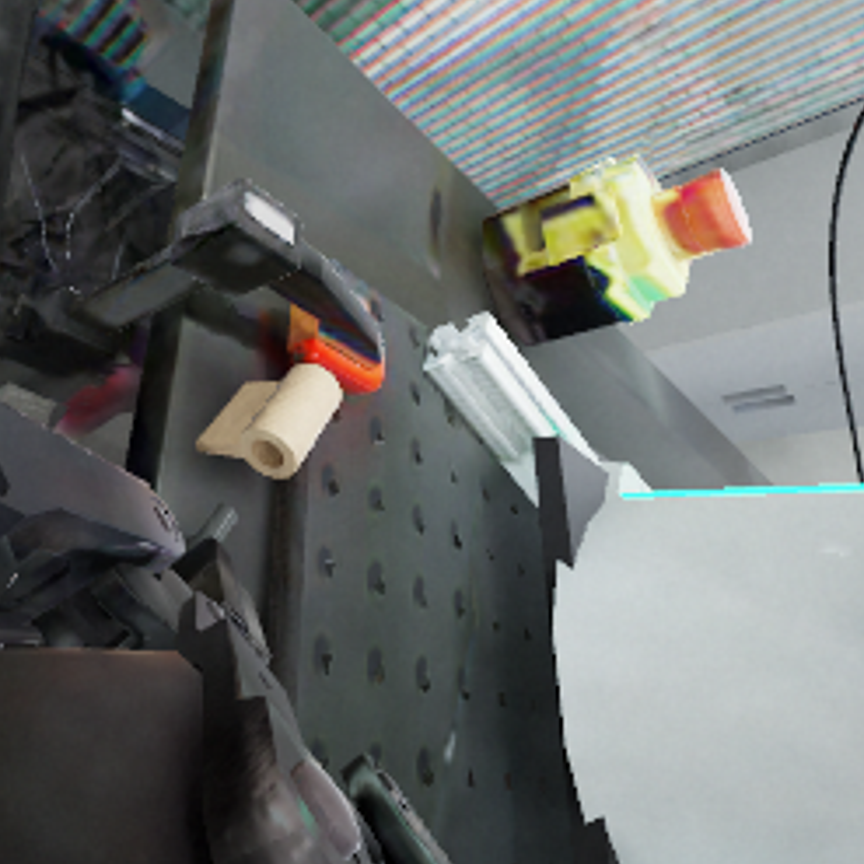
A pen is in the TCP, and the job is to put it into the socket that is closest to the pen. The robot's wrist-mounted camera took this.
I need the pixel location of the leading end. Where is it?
(228, 510)
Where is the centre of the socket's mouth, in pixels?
(267, 453)
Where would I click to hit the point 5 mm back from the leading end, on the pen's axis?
(217, 526)
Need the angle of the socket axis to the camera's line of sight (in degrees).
51°
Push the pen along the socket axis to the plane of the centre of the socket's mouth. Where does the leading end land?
(267, 454)
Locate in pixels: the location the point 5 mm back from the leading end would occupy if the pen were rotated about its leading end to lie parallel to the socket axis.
(218, 524)
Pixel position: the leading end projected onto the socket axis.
(227, 509)
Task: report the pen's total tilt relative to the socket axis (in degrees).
16°
